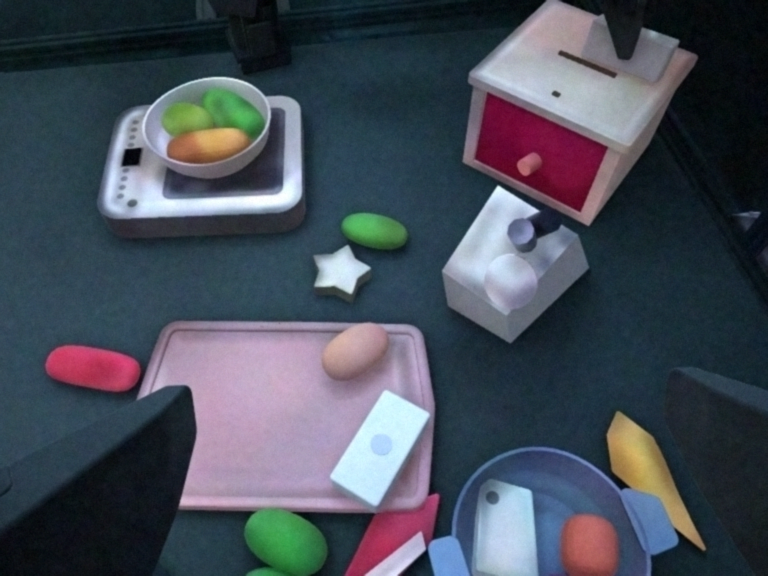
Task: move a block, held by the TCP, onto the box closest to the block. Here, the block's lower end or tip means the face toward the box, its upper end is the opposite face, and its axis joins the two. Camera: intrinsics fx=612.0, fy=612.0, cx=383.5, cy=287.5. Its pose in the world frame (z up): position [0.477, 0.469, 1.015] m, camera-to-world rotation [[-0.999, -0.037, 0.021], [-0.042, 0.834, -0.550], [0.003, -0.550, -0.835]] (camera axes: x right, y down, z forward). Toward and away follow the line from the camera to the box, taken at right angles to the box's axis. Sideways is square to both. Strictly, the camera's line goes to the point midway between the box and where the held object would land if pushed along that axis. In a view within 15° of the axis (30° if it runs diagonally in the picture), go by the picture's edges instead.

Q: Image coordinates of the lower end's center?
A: (621, 65)
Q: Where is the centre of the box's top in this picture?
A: (585, 64)
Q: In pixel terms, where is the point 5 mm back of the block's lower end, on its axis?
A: (623, 60)
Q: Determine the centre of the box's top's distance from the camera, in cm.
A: 61.7 cm
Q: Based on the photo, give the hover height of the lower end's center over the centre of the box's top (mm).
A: 3.8 mm
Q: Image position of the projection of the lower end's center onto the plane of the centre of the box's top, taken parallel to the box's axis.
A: (619, 69)
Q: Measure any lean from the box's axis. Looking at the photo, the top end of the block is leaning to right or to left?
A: right
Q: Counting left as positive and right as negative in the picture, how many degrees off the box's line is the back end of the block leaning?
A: -2°
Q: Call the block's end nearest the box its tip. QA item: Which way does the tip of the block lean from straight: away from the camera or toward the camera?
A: The tip leans 15° toward the camera.
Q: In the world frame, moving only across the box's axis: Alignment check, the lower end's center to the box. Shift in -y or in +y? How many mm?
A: -y, 5.7 mm
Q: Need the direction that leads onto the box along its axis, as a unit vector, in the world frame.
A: [0.00, 0.00, -1.00]
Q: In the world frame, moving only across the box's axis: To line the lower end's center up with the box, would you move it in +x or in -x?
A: +x
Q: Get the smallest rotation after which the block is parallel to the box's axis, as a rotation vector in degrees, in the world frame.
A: [-13, 8, 0]
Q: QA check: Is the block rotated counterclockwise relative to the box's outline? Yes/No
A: Yes
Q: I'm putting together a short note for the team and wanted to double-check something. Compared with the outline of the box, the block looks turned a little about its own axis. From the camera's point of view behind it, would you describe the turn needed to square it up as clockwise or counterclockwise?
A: Clockwise
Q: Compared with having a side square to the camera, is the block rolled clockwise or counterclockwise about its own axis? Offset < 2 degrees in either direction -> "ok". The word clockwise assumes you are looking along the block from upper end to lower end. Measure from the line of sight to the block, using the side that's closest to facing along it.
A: clockwise
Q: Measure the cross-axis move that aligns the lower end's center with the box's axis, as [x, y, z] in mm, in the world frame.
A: [30.1, -5.7, 0.0]
